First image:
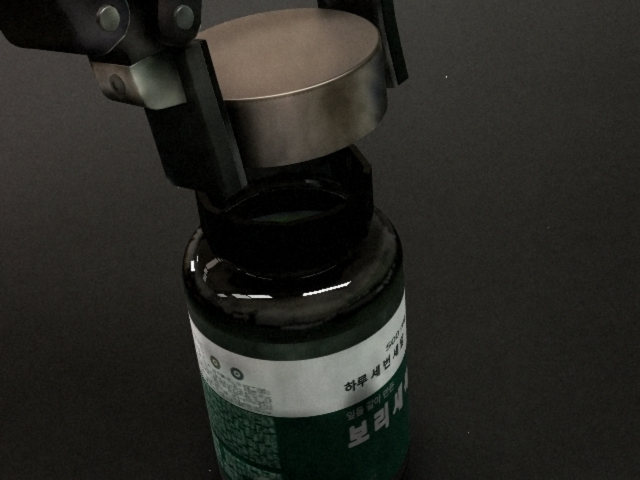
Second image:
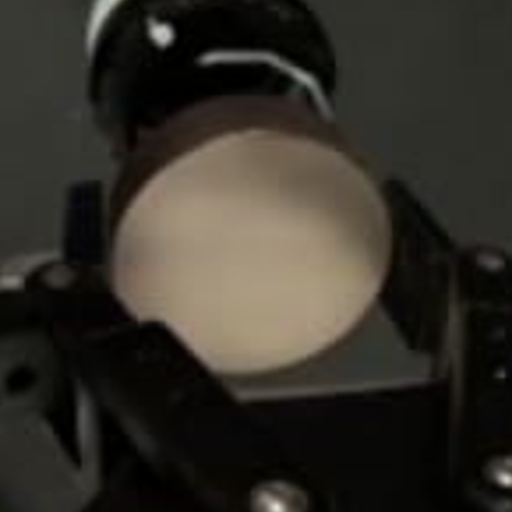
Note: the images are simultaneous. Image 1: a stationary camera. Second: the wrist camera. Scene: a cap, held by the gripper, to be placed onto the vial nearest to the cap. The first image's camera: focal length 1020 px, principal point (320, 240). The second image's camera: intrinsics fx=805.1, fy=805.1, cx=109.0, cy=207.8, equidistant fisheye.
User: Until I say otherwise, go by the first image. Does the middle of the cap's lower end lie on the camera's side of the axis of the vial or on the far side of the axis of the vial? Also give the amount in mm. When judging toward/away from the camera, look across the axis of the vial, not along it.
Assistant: camera's side, 3.9 mm
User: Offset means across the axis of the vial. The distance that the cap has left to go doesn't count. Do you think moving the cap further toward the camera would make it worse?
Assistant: Yes
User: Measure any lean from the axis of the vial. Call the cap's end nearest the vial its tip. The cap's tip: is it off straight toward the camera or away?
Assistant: Toward, by 3°.
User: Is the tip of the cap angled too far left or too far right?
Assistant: Too far right
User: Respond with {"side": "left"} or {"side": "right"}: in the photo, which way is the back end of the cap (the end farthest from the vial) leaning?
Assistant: {"side": "left"}
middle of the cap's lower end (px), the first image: (282, 115)
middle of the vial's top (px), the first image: (282, 175)
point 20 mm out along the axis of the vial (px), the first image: (275, 109)
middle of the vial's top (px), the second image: (233, 148)
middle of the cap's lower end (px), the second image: (239, 216)
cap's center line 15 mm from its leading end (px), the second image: (252, 256)
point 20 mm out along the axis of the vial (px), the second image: (248, 198)
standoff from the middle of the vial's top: 20.4 mm
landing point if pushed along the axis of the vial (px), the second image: (224, 163)
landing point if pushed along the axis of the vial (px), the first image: (289, 182)
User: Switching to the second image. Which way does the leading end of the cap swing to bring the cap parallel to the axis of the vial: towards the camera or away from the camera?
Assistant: towards
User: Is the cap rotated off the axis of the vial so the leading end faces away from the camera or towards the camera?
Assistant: away
